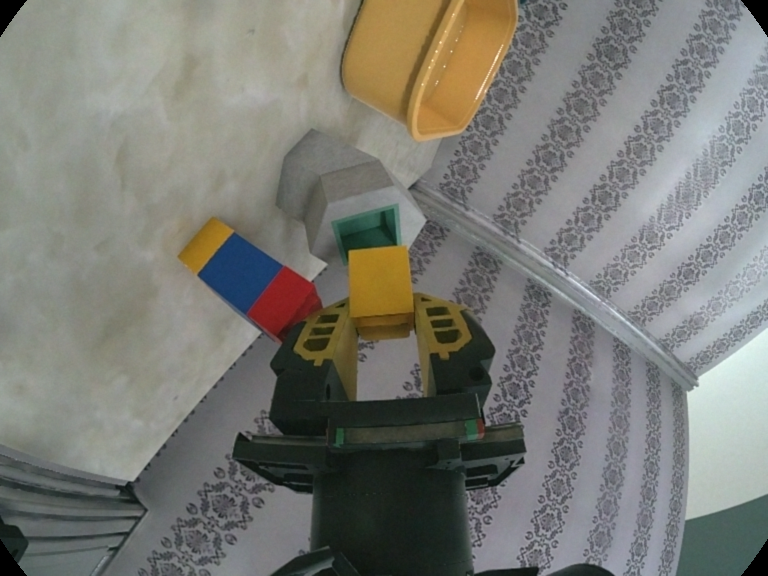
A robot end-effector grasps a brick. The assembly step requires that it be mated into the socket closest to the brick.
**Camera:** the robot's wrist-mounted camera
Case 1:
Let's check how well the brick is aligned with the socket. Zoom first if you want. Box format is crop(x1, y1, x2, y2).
crop(260, 180, 450, 370)
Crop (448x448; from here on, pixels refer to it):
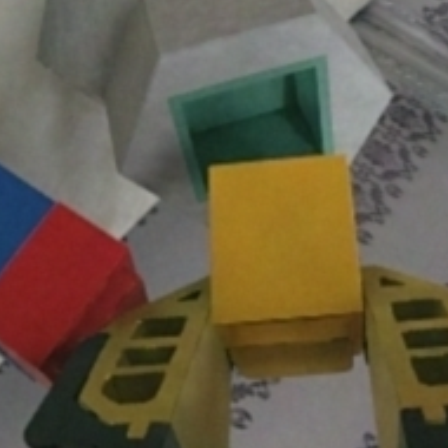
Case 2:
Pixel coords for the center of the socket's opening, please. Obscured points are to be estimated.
(257, 133)
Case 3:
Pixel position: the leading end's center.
(283, 193)
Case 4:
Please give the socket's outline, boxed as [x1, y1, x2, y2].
[180, 66, 324, 194]
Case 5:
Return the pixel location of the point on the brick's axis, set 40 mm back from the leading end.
(293, 348)
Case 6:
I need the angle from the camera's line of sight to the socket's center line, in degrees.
45°
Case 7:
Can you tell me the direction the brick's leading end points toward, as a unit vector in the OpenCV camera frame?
[-0.06, -0.91, 0.42]
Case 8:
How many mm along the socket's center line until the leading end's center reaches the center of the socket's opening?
24.4 mm
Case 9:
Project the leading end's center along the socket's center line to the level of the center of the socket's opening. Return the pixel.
(257, 128)
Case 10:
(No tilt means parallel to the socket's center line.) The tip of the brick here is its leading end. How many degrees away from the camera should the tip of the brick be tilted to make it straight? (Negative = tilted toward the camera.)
9°
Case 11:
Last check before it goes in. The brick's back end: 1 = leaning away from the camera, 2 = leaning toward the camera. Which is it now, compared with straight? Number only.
1
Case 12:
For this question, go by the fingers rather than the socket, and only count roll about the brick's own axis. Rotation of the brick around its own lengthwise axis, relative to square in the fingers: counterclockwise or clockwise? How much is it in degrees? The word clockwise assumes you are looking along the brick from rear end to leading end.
0°
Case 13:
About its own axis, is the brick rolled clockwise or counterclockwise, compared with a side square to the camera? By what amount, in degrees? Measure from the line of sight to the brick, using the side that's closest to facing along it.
Counterclockwise, 3°
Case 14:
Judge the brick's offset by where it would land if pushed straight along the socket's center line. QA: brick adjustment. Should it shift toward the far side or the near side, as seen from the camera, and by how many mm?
Far side, 1.8 mm
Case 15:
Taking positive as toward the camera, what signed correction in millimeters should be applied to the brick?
-1.8 mm
